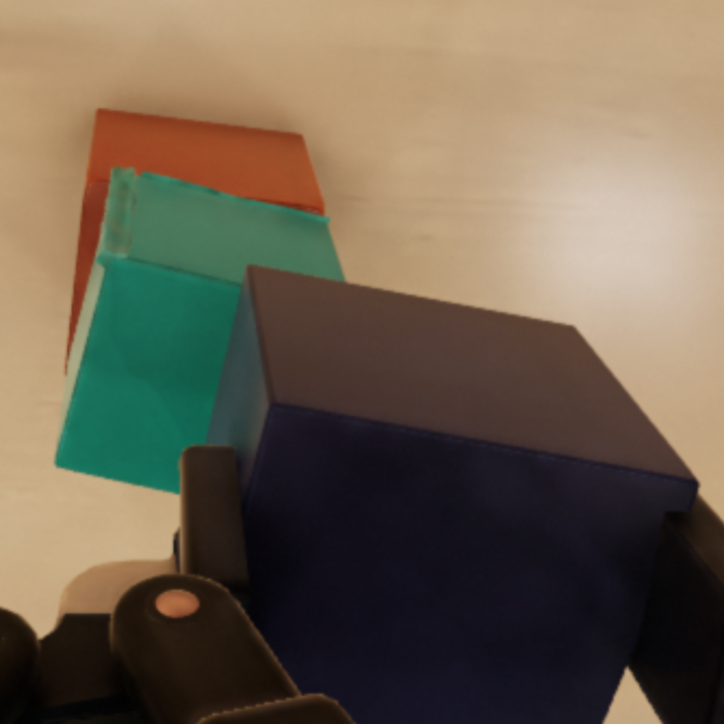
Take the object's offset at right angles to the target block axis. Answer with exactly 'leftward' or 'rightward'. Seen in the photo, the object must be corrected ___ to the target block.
leftward
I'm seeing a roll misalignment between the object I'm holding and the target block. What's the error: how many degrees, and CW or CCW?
3.5° CCW
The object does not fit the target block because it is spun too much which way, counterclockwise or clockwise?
counterclockwise
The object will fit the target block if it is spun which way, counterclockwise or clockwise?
clockwise
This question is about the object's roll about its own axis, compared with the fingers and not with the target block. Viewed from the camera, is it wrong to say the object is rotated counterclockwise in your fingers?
Yes
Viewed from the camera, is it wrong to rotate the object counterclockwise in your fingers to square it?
No
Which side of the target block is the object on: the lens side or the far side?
the lens side
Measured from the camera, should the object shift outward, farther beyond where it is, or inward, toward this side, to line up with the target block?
Outward
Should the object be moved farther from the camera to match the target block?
Yes
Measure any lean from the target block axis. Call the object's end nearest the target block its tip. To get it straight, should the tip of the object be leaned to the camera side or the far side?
Lean it 4.5° to the camera side.
